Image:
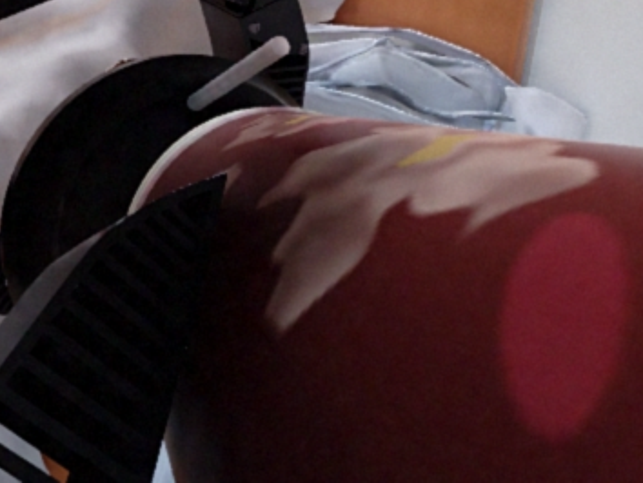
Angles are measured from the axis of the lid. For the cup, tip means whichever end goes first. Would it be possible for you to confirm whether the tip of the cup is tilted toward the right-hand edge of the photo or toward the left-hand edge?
It is tilted toward the right-hand edge.
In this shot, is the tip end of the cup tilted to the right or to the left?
It's tilted to the right.
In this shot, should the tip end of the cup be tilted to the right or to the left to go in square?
It should be tilted to the left.
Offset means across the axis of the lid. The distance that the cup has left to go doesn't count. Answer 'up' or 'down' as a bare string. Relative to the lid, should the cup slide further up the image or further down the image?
down
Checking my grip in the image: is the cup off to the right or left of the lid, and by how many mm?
Right, 6.3 mm
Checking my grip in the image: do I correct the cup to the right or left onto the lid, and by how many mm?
Left, 6.3 mm
